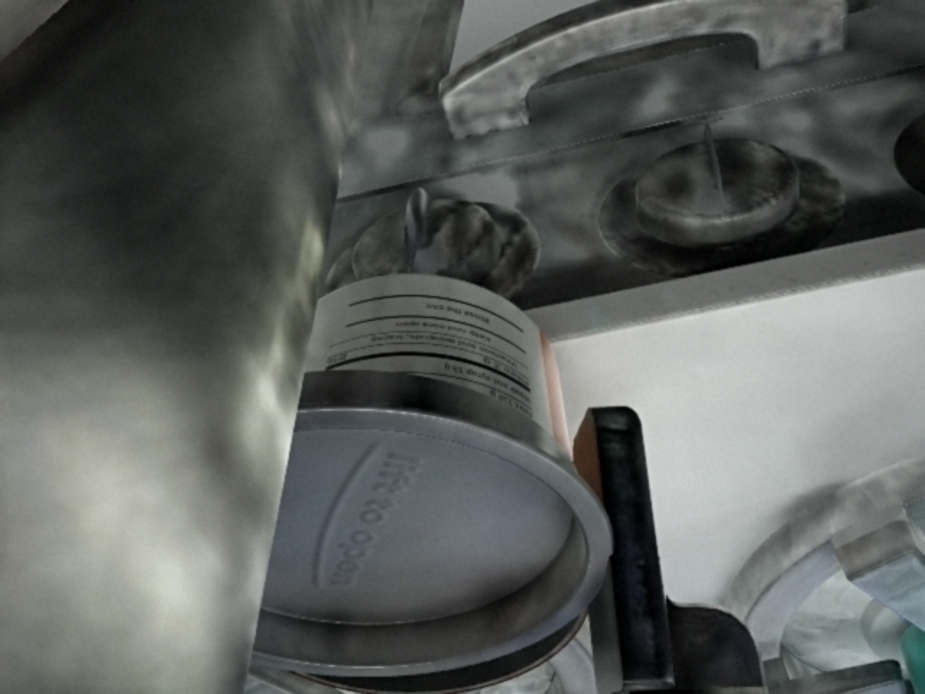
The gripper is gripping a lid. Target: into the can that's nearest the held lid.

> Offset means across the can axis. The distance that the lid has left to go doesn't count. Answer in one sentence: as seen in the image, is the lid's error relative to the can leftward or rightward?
Its error is leftward.
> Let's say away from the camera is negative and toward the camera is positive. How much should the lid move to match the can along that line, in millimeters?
-35.1 mm
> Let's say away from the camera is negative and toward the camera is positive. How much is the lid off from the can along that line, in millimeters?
+35.1 mm
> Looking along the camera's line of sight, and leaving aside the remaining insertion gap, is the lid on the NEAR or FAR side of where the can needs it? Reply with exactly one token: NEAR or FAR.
NEAR
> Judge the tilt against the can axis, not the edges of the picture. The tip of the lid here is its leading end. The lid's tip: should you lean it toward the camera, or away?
away
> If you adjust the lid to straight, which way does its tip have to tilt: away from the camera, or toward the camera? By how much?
Away from the camera, 5.2 degrees
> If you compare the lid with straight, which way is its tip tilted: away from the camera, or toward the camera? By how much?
Toward the camera, 5.2 degrees
